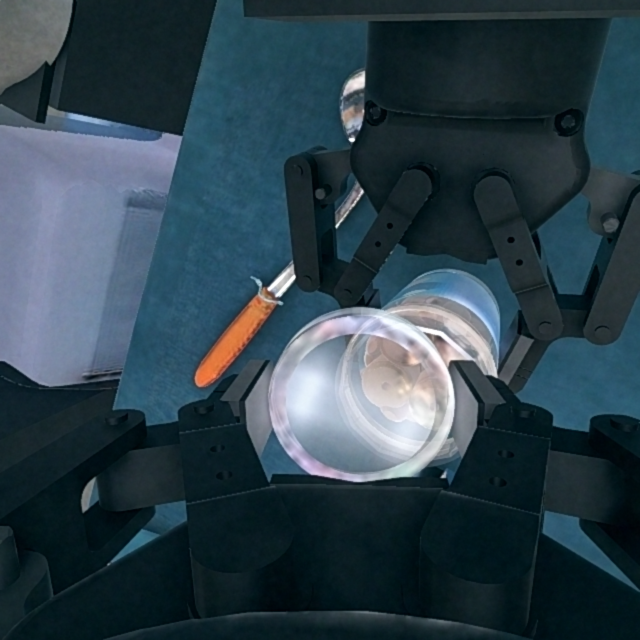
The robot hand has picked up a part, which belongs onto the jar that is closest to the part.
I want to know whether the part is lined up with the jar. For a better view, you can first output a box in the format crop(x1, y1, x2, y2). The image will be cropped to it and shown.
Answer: crop(200, 210, 570, 580)
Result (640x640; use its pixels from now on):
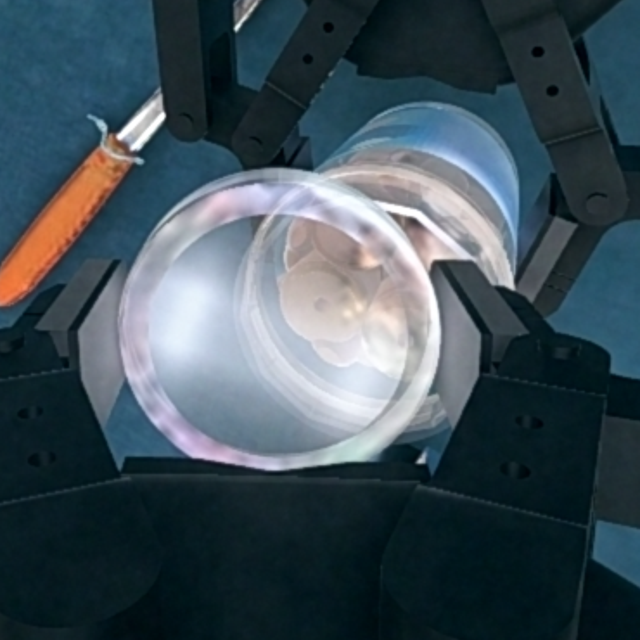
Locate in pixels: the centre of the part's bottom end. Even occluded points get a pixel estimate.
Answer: (276, 316)
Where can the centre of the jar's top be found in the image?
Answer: (356, 320)
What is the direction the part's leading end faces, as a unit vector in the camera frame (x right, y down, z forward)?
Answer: [0.10, -0.20, 0.97]
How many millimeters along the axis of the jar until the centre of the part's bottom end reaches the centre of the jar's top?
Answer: 11.1 mm
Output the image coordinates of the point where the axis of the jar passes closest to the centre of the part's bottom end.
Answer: (345, 343)
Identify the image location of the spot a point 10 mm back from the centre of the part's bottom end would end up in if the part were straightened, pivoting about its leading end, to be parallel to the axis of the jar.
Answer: (260, 337)
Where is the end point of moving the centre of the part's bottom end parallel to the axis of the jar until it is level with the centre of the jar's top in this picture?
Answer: (292, 295)
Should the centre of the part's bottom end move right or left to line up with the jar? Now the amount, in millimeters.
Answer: right, 12.9 mm
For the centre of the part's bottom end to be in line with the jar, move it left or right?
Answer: right
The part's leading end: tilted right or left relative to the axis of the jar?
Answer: left
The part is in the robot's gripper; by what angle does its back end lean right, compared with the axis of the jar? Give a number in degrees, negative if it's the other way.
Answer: 15
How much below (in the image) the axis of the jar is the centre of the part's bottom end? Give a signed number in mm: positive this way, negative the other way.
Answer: -3.4
